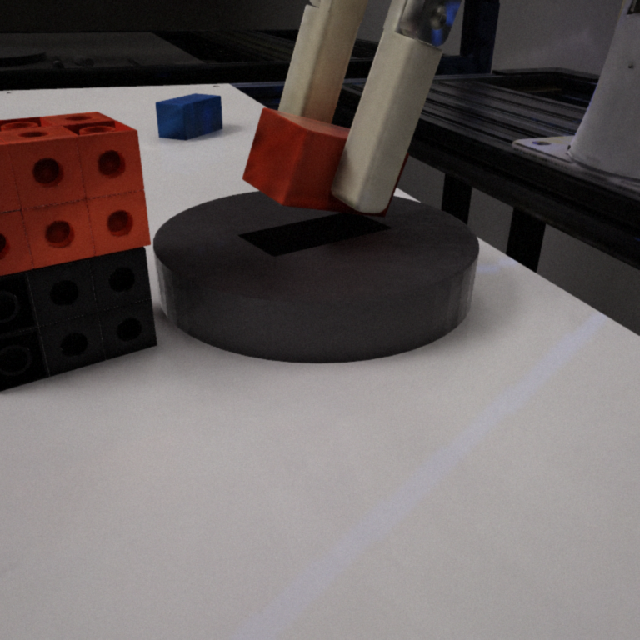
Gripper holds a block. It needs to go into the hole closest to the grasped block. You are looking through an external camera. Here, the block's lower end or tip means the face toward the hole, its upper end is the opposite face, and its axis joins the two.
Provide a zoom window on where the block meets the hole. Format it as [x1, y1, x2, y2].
[170, 60, 440, 330]
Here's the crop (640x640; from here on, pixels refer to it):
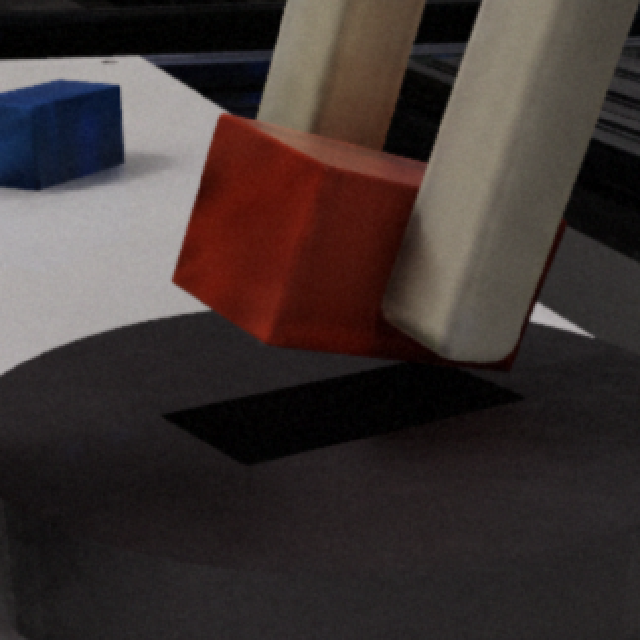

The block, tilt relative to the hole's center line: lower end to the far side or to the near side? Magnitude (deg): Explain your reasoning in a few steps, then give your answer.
If it were straight, the block would be seen about 73° from end-on
It's seen about 78° from end-on
Its upper end leans 78 - 73 = 5° to the far side, so its lower end points to the near side
So: Near side, 5°

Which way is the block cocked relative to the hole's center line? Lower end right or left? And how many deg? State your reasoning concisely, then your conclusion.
Lower end at (347, 330)
20 mm back along its center line: (385, 221)
If it were straight, that would be at (349, 216)
The difference has a component of 36.2 px right
At about 5.84 px/mm, that's 36.2 / 5.84 = 6.2 mm
Its upper end leans asin(6.2 / 20) = 18° that way, so its lower end points left
So: Left, 18°

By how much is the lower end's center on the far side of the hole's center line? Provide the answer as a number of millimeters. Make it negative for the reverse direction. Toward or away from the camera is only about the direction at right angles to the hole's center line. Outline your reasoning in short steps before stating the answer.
Lower end at (347, 330), hole at (347, 406)
Gap along the axis ≈ 14.1 mm
Pushed straight in, it lands at (347, 405)
Its miss has a component of 0.6 px to the far side
Scale that way ≈ 1.88 px/mm
Offset = 0.6 / 1.88 = 0.3 mm
So: 0.3

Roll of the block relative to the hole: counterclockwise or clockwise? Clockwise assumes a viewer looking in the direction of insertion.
Counterclockwise

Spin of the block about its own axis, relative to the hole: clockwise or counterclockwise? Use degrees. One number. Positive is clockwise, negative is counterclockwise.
-5
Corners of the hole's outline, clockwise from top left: (159, 414), (432, 356), (529, 398), (244, 466)
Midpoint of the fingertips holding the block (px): (359, 294)
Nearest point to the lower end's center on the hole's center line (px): (348, 330)
